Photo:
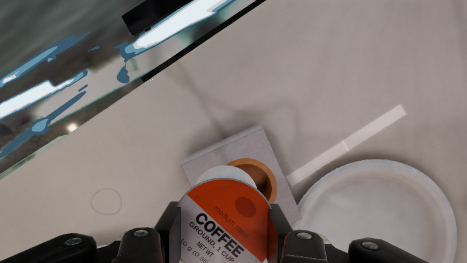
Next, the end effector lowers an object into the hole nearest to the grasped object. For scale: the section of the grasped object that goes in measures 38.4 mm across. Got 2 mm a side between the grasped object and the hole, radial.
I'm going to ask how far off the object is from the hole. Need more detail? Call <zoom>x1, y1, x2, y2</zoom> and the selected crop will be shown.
<zoom>180, 70, 370, 260</zoom>
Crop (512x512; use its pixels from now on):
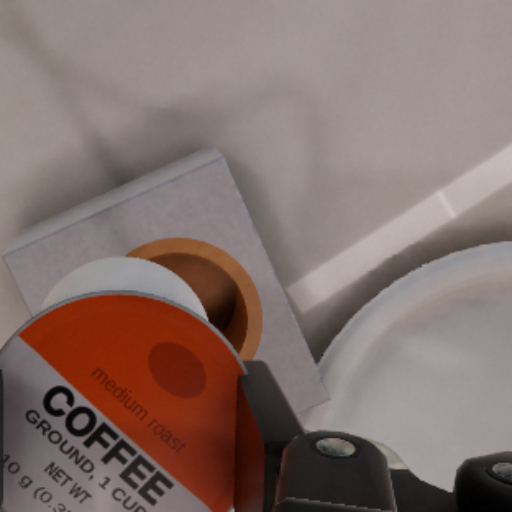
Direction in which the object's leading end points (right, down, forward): [-0.01, -0.09, 1.00]

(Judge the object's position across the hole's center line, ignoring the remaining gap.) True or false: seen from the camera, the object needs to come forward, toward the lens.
False
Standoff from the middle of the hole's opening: 68.7 mm
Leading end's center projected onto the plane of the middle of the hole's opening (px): [125, 268]

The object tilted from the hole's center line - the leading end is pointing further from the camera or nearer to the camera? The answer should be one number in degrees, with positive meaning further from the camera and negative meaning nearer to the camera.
+1

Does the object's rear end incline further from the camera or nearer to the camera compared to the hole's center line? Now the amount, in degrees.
Nearer, 1 degree
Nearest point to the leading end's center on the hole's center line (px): [193, 416]

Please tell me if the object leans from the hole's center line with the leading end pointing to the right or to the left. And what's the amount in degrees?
0 degrees
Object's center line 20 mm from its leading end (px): [120, 375]
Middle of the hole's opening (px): [177, 321]
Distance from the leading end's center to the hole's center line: 22.6 mm
